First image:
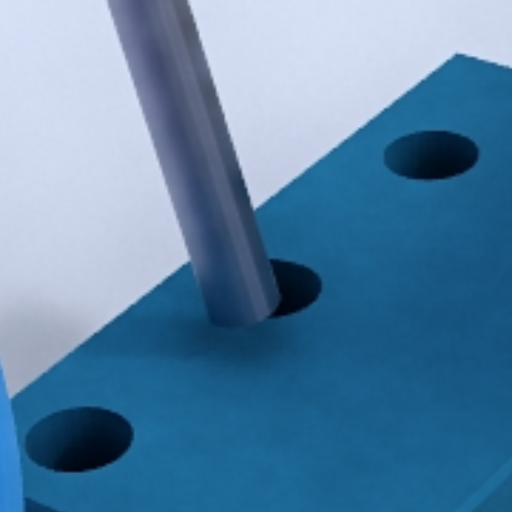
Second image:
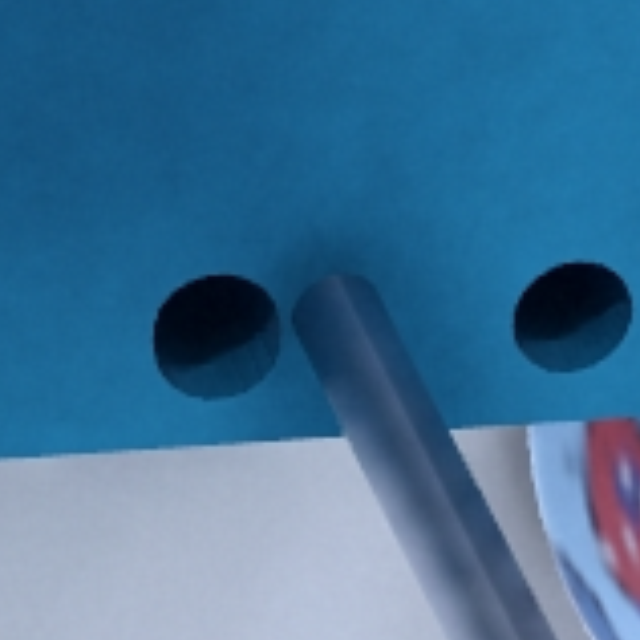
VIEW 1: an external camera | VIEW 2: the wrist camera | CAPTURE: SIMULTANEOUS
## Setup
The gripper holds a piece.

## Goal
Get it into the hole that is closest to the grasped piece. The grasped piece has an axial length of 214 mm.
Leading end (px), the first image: (244, 308)
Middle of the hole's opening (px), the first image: (266, 287)
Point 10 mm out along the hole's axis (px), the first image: (257, 184)
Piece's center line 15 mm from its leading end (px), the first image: (200, 150)
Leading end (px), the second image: (335, 309)
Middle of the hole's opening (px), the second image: (217, 337)
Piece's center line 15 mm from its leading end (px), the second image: (407, 446)
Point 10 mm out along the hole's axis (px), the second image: (249, 411)
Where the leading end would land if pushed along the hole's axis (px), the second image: (324, 287)
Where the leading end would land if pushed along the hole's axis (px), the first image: (247, 341)

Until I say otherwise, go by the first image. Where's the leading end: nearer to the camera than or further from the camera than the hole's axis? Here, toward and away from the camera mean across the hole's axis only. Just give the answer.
Nearer

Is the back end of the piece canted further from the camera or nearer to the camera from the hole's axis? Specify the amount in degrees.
1° further

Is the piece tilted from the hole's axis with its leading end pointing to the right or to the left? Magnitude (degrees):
9° right

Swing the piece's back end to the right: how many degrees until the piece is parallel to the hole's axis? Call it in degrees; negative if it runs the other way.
9

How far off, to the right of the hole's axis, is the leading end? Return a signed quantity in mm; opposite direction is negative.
-1.9
